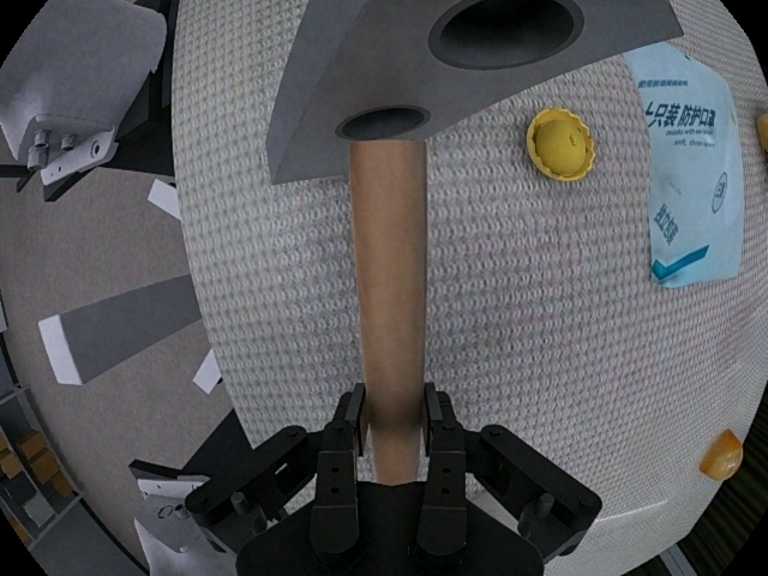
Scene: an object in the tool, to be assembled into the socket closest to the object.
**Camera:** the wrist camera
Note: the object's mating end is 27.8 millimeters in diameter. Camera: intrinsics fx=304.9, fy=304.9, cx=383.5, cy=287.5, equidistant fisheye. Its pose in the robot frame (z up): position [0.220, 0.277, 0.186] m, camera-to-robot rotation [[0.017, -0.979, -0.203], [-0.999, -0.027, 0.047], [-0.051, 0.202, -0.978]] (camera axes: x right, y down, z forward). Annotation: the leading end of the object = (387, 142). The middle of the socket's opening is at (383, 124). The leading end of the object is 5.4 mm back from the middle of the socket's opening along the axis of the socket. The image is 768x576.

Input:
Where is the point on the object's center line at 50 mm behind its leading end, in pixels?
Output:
(391, 273)

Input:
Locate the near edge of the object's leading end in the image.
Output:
(385, 139)

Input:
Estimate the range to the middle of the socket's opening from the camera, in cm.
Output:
10.9 cm

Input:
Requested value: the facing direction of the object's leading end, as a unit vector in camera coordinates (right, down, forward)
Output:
[-0.04, -0.92, -0.40]

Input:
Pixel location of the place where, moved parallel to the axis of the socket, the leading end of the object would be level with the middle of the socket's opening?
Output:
(384, 128)

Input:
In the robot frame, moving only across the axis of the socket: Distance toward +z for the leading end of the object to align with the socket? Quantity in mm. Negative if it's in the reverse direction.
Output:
5

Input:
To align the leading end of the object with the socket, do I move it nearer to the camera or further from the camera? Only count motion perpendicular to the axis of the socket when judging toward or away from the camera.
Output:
nearer

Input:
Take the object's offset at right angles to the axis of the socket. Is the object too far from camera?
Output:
Yes

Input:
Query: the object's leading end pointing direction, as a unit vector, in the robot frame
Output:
[0.98, 0.04, 0.21]

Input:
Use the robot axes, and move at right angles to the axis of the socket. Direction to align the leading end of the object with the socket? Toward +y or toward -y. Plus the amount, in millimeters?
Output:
0 mm

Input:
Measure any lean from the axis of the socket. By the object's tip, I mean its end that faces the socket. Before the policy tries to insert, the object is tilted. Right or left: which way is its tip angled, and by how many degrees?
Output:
Right, 8.7 degrees

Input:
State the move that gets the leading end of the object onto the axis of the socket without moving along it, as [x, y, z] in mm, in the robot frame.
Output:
[0.0, 0.2, 4.7]

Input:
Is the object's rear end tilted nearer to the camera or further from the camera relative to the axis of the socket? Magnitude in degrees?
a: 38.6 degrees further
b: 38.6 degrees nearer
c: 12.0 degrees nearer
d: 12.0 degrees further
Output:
d

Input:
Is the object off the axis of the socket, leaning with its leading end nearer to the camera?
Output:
yes
